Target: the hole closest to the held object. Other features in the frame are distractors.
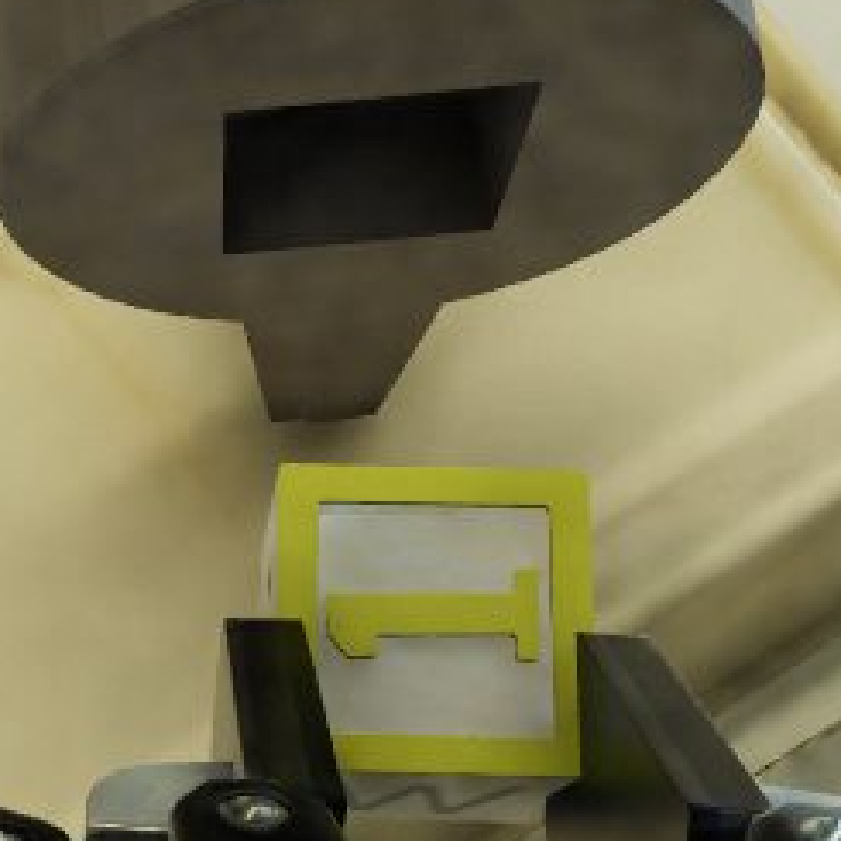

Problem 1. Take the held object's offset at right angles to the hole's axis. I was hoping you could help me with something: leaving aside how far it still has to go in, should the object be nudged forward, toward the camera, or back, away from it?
back

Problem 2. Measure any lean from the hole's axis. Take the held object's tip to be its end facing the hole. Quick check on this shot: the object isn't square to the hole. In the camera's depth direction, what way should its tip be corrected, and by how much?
Toward the camera, 2°

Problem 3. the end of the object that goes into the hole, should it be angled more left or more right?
left

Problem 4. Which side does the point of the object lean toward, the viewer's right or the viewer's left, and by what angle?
The viewer's right, 6°
